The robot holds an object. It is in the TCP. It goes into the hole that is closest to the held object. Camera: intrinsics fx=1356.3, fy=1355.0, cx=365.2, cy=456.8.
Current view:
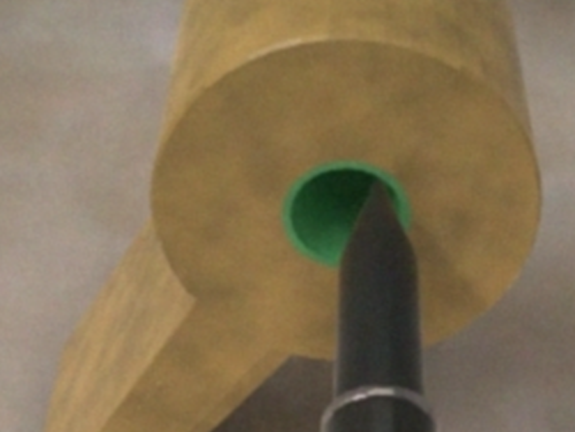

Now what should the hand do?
Move the object 4 mm left and 7 mm farther from the camera. Then guide it straight in.
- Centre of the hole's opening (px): [346, 216]
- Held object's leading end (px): [377, 179]
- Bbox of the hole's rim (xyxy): [290, 168, 402, 261]
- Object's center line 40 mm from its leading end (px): [379, 426]
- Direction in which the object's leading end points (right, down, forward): [0.00, -0.71, 0.70]
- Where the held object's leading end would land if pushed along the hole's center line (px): [377, 165]
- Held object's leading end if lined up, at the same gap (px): [346, 230]
